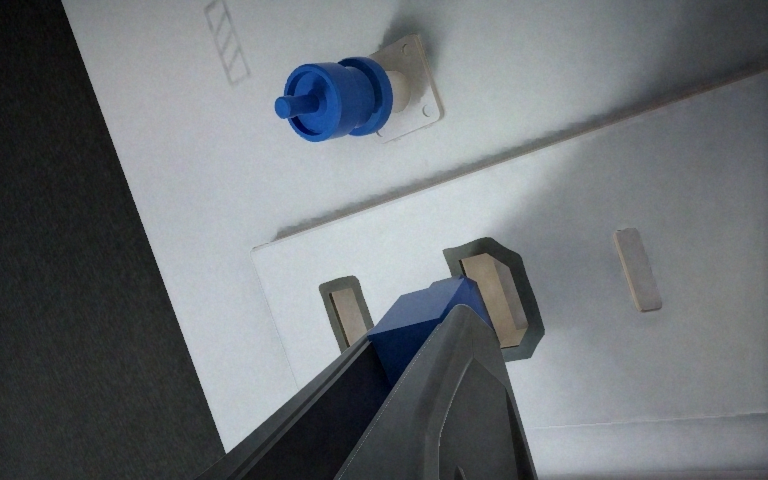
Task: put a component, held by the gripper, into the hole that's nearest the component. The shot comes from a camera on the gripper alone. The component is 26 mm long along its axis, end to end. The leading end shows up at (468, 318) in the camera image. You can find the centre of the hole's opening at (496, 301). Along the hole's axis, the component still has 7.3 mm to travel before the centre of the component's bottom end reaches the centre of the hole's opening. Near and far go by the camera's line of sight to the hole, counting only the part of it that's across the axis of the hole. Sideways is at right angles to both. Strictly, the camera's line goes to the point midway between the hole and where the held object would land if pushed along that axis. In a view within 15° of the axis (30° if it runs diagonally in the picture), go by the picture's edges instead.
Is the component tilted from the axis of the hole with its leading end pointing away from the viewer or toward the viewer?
away
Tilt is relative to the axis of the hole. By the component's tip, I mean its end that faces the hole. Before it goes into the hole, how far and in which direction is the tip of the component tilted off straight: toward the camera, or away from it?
11° away from the camera
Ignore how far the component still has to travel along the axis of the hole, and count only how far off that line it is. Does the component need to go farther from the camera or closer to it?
Closer to the camera, by 2.1 mm.
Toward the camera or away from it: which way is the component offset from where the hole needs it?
Away
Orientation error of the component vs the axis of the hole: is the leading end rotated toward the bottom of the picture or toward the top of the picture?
up
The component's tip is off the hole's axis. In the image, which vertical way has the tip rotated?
Up
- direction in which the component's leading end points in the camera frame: [0.33, -0.31, 0.89]
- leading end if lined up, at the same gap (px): (477, 314)
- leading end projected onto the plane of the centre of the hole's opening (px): (487, 305)
